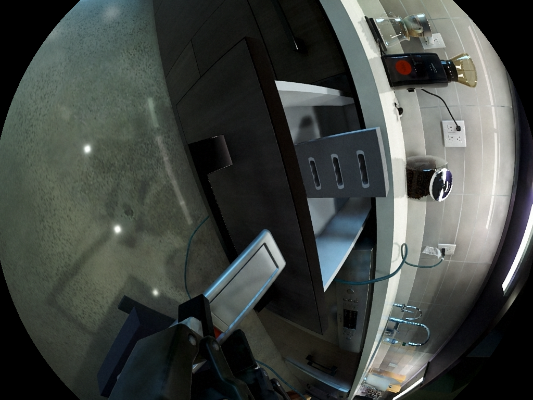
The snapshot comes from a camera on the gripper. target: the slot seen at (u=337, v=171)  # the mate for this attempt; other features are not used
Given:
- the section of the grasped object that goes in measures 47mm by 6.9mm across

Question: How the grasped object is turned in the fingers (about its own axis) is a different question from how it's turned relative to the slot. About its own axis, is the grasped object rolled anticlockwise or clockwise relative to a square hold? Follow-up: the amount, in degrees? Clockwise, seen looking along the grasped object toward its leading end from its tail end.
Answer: 0.4 degrees clockwise
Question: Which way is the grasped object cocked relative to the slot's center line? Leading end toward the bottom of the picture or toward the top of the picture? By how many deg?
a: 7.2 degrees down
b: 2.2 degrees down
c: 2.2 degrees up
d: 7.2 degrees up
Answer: d
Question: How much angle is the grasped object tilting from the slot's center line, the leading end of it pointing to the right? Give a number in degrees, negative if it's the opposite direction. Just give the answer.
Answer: -5.4
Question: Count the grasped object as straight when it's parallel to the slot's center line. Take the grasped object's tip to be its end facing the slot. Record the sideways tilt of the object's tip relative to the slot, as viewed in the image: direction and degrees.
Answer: Left, 5.4°
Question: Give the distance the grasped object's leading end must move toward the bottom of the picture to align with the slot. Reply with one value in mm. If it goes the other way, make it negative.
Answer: -5
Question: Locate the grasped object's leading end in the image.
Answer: (276, 246)
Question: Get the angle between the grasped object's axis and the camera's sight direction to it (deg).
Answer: 61.0
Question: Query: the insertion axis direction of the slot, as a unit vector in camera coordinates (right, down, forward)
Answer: [0.65, -0.42, 0.63]
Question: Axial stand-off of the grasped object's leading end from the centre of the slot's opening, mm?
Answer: Hard to tell at this size: roughly 173 to 206 mm. A closer look would settle it.
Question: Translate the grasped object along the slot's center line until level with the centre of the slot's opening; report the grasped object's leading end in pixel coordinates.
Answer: (347, 178)
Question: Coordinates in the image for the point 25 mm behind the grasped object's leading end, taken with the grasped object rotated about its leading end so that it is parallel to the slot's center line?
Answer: (258, 262)
